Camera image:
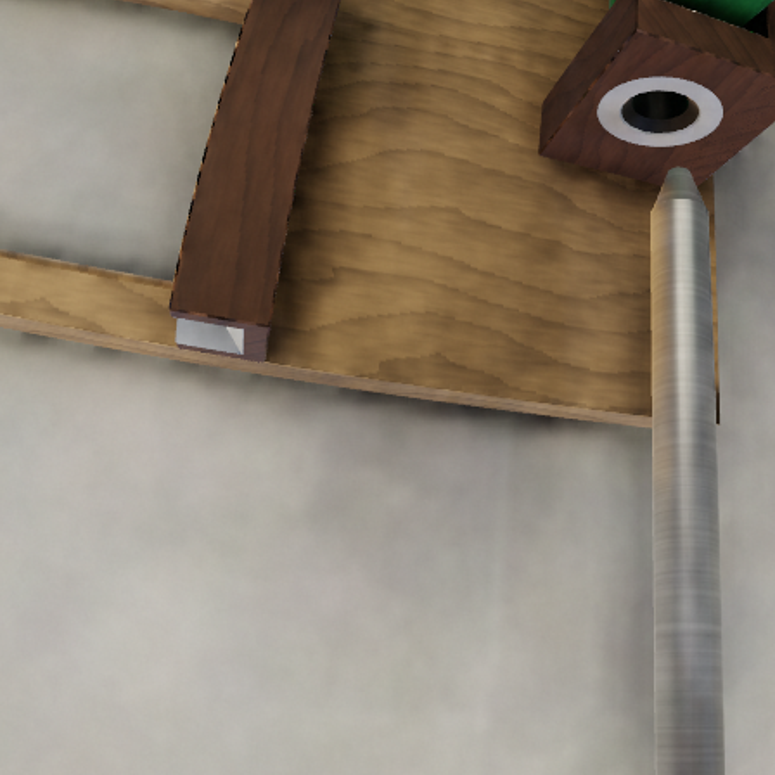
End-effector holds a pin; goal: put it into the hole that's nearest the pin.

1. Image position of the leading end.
(678, 172)

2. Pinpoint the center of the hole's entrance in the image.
(660, 112)

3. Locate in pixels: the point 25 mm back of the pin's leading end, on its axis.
(682, 314)

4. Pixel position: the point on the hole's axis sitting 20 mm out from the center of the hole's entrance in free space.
(660, 219)

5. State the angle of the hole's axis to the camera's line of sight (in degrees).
57

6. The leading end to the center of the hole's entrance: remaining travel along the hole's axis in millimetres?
11.5 mm

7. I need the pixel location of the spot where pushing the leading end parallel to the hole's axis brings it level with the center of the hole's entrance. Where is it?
(677, 112)

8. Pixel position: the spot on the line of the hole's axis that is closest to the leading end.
(660, 172)

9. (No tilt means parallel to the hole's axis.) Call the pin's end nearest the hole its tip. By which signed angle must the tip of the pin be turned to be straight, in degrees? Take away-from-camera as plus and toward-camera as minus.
-4°

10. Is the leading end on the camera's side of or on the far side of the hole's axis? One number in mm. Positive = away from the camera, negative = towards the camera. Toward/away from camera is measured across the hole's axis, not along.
0.0

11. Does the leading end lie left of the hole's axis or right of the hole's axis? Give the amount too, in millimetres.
3.0 mm right

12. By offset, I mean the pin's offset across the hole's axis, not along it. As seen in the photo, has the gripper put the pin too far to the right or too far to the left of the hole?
It has put it too far to the right.
